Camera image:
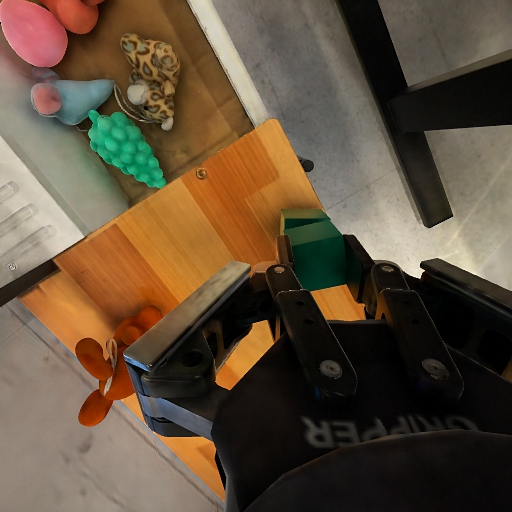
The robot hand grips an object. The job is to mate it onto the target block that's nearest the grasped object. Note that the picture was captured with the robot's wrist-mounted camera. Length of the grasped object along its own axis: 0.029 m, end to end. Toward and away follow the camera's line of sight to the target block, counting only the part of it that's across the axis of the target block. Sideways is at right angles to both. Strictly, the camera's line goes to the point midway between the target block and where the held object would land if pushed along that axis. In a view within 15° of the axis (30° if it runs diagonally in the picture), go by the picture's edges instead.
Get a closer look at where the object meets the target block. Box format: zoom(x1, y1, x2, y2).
zoom(250, 190, 350, 290)
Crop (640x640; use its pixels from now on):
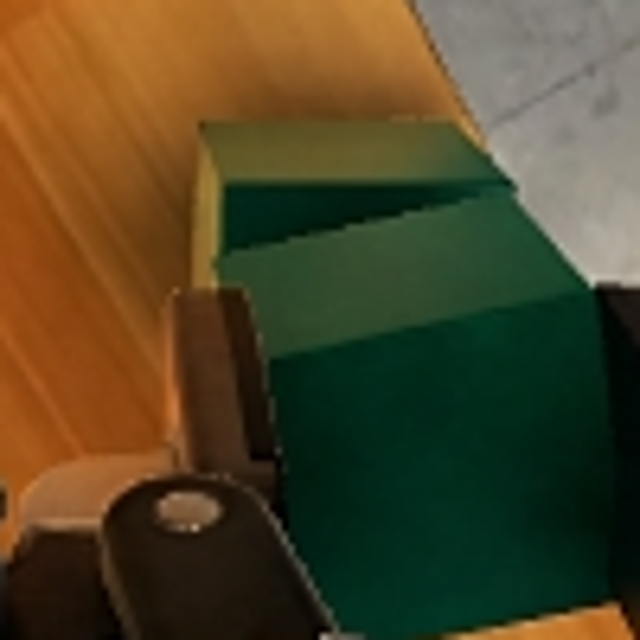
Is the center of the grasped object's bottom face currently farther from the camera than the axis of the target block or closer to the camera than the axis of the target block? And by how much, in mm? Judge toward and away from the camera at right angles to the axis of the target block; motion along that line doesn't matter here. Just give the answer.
Farther, 1.8 mm
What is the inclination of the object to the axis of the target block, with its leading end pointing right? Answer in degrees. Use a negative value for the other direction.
0.5
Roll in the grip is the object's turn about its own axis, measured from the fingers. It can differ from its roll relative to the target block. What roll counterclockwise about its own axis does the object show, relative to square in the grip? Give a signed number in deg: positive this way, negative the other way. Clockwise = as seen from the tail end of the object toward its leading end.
11.7
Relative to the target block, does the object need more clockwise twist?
Yes.
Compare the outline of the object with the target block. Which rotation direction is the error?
Counterclockwise
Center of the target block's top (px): (360, 325)
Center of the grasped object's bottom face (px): (382, 362)
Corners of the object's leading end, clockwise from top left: (208, 256), (511, 188), (549, 464), (263, 523)
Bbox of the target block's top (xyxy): [209, 180, 520, 462]
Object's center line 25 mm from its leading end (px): (433, 467)
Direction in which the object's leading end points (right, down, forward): [0.00, -0.39, 0.92]
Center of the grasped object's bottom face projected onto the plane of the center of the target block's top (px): (370, 338)
